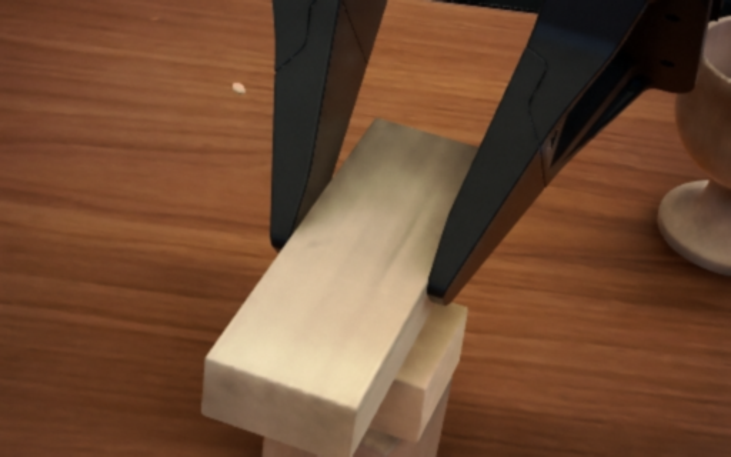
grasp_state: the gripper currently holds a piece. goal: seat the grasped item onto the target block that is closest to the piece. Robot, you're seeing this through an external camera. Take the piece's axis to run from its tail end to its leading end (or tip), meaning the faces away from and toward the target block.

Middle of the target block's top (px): (381, 324)
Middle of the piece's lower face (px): (359, 299)
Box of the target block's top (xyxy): [286, 263, 471, 390]
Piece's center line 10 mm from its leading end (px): (364, 261)
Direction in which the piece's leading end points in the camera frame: [-0.11, 0.79, 0.60]
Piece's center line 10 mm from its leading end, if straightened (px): (364, 261)
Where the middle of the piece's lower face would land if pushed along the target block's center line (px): (357, 315)
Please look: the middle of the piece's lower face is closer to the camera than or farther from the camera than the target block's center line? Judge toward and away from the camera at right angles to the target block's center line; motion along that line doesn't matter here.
Farther
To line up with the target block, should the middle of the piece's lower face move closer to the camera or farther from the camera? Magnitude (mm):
Closer, 1.8 mm
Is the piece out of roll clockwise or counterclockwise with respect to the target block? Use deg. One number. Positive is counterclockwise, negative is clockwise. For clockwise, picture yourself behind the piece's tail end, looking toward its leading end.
1
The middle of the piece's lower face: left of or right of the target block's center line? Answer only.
Left
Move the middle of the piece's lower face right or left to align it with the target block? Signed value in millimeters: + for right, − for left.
5.2
